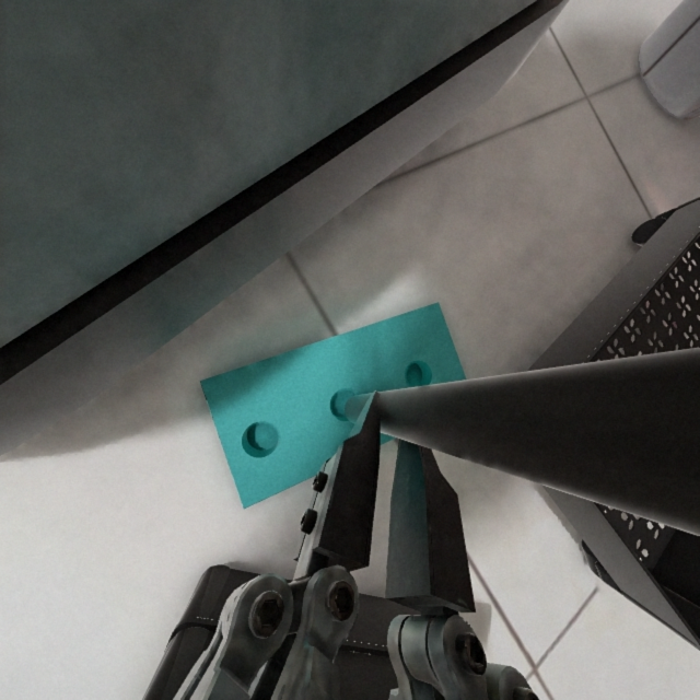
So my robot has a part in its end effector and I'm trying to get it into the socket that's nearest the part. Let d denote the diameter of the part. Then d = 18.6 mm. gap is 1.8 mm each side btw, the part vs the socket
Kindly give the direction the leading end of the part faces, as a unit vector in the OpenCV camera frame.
[-0.23, 0.22, 0.95]

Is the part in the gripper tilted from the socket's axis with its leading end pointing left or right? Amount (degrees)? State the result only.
Left, 1°

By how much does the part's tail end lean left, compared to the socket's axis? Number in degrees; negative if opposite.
-1

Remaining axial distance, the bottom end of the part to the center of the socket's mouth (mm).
Hard to tell from nearly end-on: probably 6 to 23 mm. A look from the side would help.

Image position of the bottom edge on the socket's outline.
(346, 421)

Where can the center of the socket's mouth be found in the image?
(346, 404)

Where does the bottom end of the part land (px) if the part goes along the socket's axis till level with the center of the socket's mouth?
(355, 407)

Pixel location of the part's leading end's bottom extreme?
(358, 424)

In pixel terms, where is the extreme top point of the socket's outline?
(346, 388)

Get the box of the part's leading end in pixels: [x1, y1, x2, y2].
[344, 394, 371, 424]

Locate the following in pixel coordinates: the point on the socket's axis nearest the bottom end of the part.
(348, 406)

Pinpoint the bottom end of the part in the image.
(358, 409)

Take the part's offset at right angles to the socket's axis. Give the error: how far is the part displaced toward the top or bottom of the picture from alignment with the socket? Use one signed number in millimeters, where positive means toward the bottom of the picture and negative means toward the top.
+2.2 mm

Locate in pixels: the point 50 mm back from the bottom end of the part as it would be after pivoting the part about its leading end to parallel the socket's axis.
(385, 426)

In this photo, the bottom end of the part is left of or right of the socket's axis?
Right

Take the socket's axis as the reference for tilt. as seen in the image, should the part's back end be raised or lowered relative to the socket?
it should be lowered.

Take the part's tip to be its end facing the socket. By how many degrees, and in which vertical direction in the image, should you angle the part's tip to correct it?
7° up
